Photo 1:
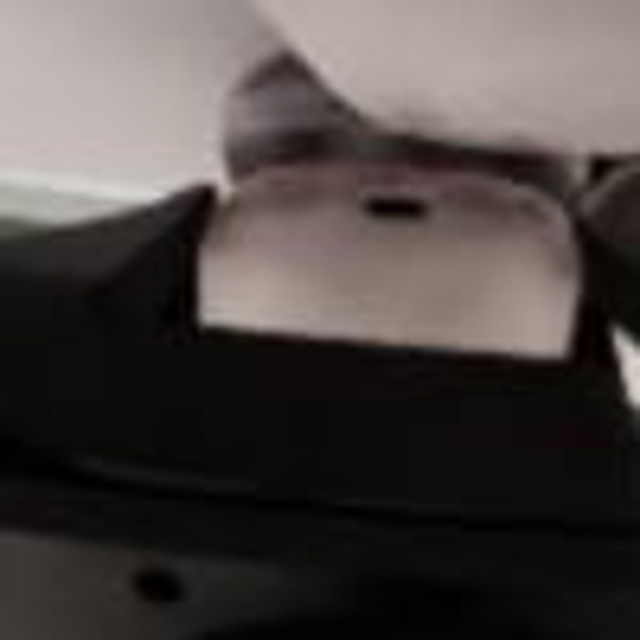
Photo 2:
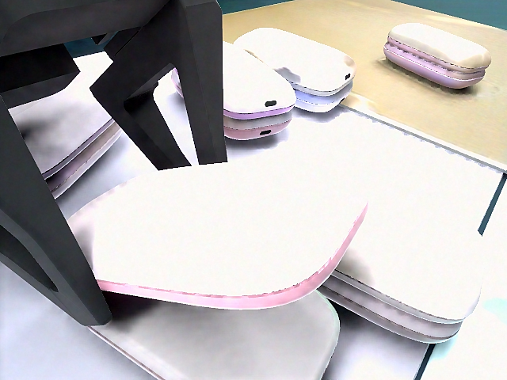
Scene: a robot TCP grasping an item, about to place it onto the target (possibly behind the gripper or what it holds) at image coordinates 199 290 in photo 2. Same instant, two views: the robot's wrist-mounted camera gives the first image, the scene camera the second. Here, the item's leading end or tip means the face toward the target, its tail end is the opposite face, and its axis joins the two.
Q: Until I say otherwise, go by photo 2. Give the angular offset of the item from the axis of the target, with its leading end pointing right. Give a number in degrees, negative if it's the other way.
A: 23.9
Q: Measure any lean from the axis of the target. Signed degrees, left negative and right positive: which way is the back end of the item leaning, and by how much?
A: -23.9°
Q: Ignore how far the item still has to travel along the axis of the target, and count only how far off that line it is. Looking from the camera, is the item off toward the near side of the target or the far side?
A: Near side
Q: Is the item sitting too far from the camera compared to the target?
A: No
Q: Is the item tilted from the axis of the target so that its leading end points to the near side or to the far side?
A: Near side
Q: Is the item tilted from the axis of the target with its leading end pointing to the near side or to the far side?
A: Near side
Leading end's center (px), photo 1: (382, 368)
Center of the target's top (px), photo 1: (398, 225)
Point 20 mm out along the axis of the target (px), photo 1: (388, 340)
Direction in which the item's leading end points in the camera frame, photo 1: [0.06, -0.66, 0.75]
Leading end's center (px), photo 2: (205, 240)
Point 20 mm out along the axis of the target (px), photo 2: (203, 248)
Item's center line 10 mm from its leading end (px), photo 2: (193, 211)
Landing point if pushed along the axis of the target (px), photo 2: (200, 292)
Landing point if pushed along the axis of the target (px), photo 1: (394, 226)
